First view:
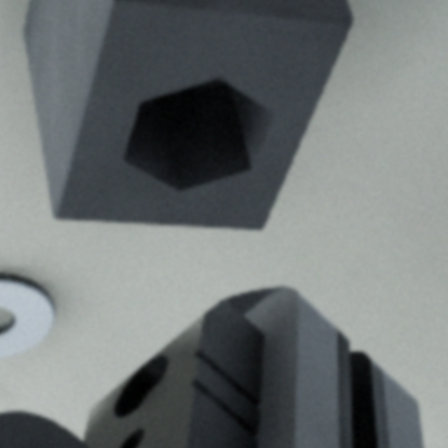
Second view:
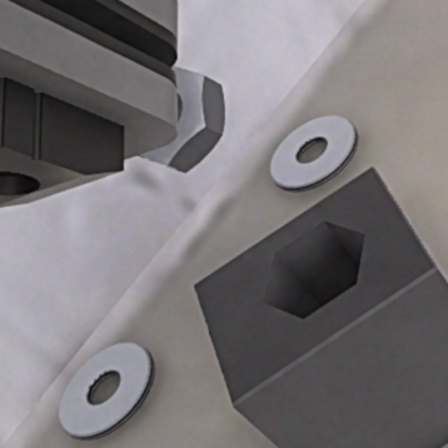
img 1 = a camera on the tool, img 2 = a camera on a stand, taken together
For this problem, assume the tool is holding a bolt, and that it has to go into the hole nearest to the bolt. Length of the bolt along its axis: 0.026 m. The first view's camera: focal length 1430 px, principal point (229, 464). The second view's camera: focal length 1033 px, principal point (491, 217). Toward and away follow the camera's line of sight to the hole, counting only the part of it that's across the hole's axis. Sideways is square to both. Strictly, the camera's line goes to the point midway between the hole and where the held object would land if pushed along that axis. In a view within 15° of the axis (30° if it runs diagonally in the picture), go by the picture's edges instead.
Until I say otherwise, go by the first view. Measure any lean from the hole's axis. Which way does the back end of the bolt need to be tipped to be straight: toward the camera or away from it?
The back end needs to be tipped away from the camera.
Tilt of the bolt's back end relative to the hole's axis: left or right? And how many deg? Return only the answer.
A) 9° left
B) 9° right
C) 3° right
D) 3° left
A
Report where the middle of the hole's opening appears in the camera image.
(198, 137)
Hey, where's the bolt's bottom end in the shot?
(267, 338)
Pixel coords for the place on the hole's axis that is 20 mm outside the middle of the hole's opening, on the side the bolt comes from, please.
(231, 275)
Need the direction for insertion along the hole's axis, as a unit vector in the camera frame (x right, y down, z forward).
[-0.19, -0.84, 0.52]
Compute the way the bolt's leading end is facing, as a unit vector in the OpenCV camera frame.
[0.04, -0.62, 0.78]
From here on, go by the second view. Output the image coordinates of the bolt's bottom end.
(188, 124)
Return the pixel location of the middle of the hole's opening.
(314, 268)
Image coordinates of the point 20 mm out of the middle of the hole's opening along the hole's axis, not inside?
(235, 175)
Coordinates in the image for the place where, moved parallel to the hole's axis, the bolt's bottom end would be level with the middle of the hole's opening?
(306, 262)
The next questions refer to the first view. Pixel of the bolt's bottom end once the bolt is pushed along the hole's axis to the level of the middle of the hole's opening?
(216, 134)
